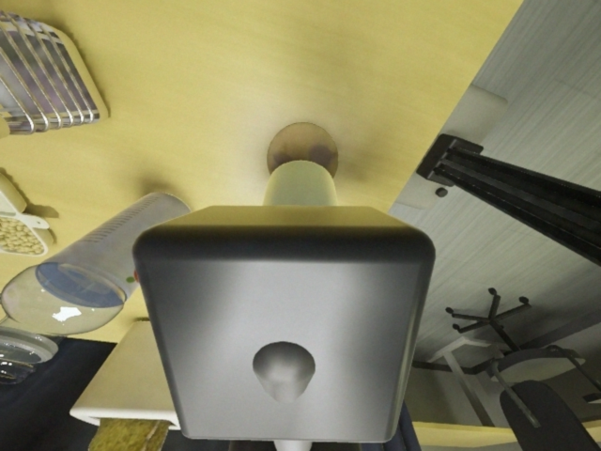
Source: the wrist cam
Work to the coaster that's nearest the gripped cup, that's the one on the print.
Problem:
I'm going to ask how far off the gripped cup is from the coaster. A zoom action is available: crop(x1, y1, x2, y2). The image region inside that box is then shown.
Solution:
crop(220, 60, 420, 260)
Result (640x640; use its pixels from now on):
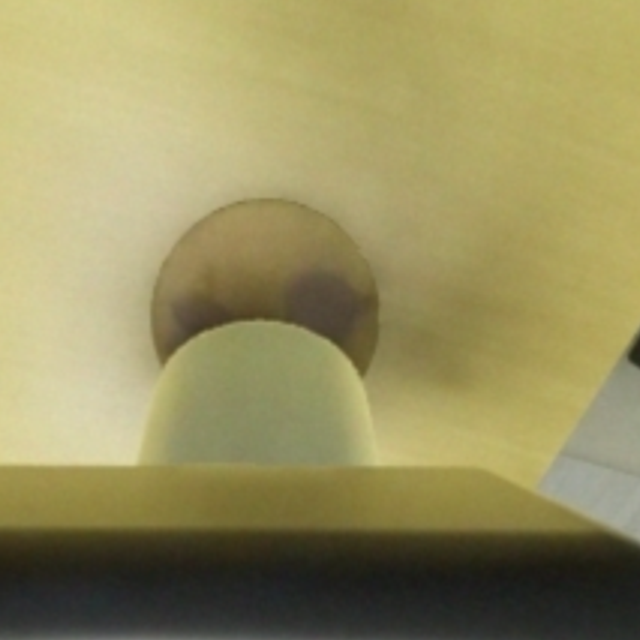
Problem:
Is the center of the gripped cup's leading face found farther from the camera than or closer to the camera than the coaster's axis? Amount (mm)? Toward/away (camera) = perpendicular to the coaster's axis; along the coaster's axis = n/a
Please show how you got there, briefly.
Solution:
Leading end at [259, 416], coaster at [265, 330]
Gap along the axis ≈ 26.5 mm
Pushed straight on, it lands at [259, 389]
Its miss has a component of 59.0 px farther from the camera
Scale that way ≈ 2.47 px/mm
Offset = 59.0 / 2.47 = 23.9 mm
Answer: farther, 23.9 mm
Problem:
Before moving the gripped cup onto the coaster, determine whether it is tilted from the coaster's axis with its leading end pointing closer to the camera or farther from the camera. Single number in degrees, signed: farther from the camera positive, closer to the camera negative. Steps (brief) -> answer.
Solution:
Leading end at [259, 416]
20 mm back along its center line: [258, 452]
If it were straight, that would be at [258, 439]
The difference has a component of 12.9 px farther from the camera
At about 2.59 px/mm, that's 12.9 / 2.59 = 5.0 mm
Its tail end leans asin(5.0 / 20) = 14° that way, so its leading end points closer to the camera
Answer: -14
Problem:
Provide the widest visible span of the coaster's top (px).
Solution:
236 px
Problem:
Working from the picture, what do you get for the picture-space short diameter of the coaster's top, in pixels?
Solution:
230 px
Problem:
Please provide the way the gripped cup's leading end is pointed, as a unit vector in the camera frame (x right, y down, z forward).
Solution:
[0.01, -0.76, 0.65]
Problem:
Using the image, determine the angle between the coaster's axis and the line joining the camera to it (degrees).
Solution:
16 degrees
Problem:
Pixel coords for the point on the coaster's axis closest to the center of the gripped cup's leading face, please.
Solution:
[265, 352]
